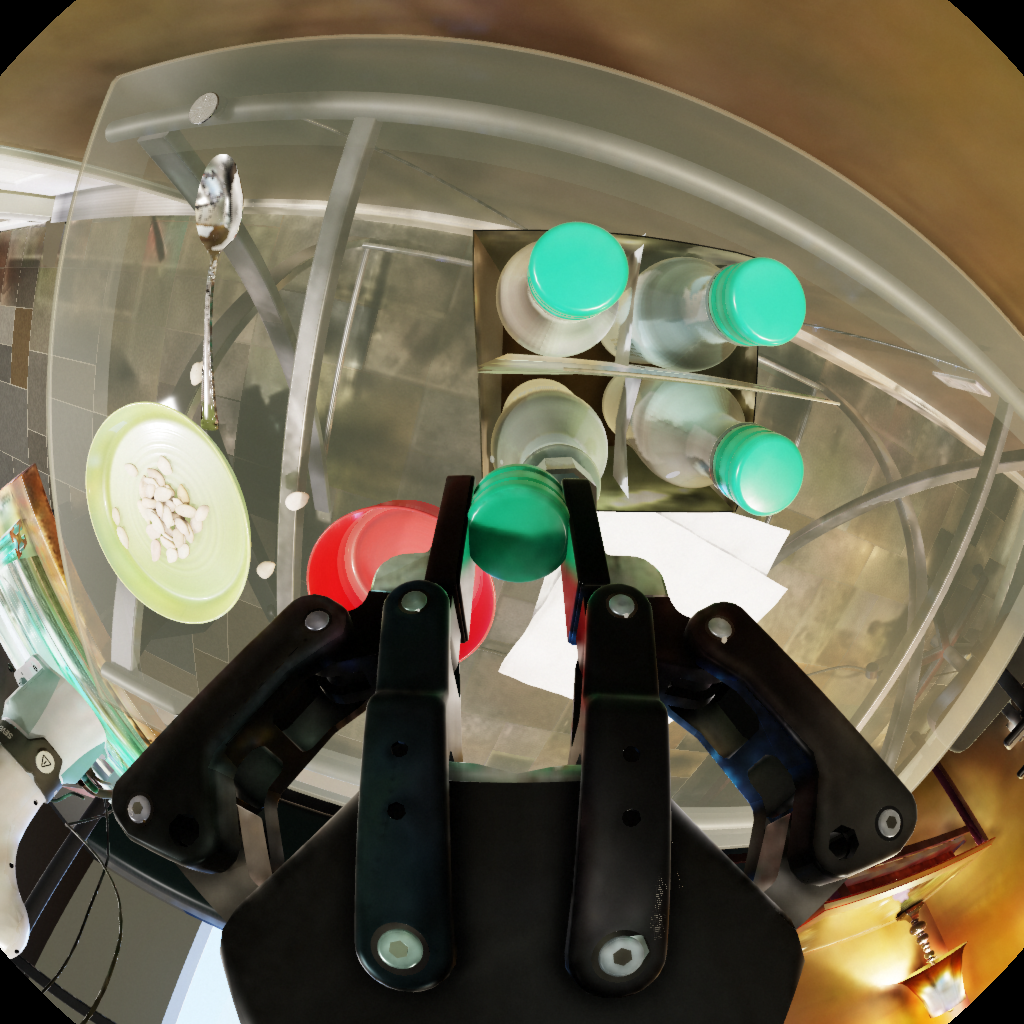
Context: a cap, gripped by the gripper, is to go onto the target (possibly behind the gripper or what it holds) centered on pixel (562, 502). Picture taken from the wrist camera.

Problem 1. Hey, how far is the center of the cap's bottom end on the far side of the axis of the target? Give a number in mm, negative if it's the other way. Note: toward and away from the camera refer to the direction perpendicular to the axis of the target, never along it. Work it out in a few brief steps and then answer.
Leading end at (519, 509), target at (562, 502)
Gap along the axis ≈ 7.0 mm
Pushed straight on, it lands at (519, 501)
Its miss has a component of 6.8 px to the near side
Scale that way ≈ 3.46 px/mm
Offset = 6.8 / 3.46 = 2.0 mm
Answer: -2.0
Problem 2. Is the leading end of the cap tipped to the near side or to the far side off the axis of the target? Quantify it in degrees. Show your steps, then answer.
If it were straight, the cap would be seen about 20° from end-on
It's seen about 24° from end-on
Its back end leans 24 - 20 = 4° to the far side, so its leading end points to the near side
Answer: 4 degrees to the near side
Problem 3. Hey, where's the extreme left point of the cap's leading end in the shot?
(471, 515)
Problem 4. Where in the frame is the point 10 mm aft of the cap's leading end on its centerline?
(518, 526)
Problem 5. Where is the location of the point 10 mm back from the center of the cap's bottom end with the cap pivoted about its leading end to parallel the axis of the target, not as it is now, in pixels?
(519, 524)
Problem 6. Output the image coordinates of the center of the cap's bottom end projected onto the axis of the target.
(564, 511)
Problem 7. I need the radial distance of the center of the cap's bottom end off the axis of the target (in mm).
11.7
